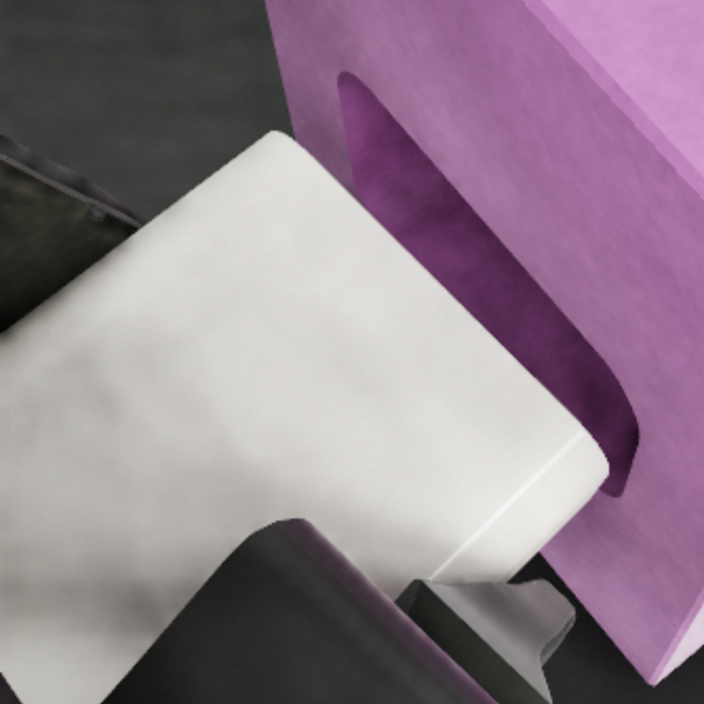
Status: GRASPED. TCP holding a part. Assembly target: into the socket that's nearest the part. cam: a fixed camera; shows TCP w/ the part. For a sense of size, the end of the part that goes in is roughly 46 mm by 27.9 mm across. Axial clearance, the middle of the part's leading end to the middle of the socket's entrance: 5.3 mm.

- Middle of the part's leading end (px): [441, 326]

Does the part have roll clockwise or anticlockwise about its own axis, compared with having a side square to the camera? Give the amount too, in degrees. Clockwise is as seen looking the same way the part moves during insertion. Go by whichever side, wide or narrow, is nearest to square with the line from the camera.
Anticlockwise, 11°

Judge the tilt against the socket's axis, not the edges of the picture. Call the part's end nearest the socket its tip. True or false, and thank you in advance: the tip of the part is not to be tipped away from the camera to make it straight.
False

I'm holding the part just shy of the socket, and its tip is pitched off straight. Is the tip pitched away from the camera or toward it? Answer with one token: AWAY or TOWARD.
TOWARD
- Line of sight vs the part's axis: 78°

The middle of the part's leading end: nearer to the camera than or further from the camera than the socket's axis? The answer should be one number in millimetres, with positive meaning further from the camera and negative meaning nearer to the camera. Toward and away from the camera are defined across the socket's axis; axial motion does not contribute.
+0.6
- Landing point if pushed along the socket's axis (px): [484, 299]
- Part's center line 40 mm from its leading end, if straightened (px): [55, 568]
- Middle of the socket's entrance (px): [483, 295]
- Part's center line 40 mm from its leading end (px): [102, 617]

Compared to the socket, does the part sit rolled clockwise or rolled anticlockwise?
Clockwise

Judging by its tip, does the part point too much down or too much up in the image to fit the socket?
up

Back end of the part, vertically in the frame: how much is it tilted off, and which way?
8°, down
